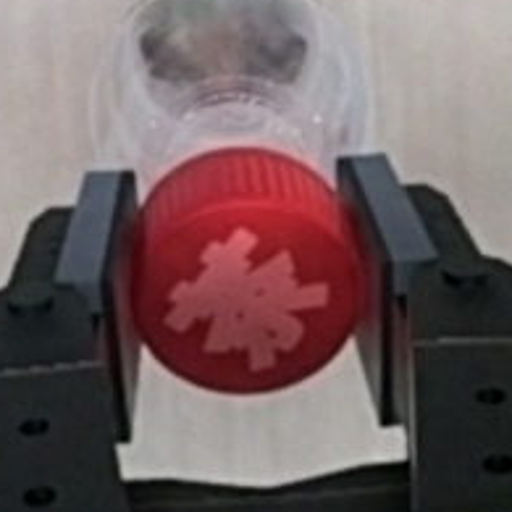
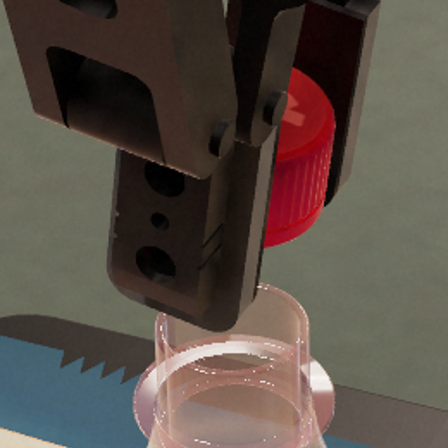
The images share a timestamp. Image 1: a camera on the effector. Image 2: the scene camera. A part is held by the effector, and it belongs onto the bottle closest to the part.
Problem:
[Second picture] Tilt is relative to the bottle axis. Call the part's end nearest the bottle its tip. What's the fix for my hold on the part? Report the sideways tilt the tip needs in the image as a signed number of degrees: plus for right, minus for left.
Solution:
8°
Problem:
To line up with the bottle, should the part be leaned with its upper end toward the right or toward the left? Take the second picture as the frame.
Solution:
Its upper end should be leaned toward the left.
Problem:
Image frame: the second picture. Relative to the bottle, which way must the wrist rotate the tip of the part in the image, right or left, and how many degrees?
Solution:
Right, 8 degrees
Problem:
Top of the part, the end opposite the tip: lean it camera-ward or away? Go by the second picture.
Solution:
Away
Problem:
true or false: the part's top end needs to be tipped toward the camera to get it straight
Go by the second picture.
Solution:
false
